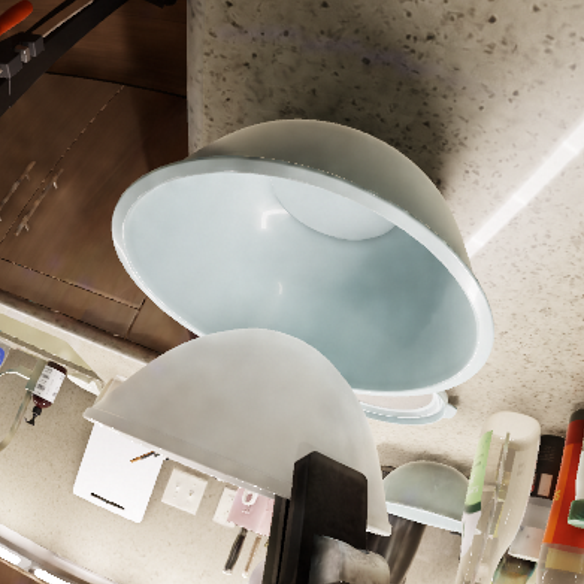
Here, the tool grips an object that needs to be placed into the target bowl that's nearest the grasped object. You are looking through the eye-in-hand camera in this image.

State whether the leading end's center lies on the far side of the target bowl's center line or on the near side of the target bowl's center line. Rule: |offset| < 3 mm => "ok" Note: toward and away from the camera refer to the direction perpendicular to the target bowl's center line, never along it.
Near side
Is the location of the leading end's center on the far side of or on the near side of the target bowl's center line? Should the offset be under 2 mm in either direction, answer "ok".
Near side
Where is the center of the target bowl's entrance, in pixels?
(291, 309)
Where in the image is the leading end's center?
(285, 347)
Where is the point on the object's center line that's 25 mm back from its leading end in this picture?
(265, 400)
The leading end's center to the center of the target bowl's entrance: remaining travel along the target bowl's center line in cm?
2.22 cm
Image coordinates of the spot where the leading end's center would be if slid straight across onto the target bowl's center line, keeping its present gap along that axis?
(275, 351)
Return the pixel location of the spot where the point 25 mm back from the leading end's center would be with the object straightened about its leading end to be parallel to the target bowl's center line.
(265, 400)
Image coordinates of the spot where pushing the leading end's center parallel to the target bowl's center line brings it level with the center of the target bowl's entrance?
(302, 304)
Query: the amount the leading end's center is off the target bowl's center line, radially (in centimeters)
0.96
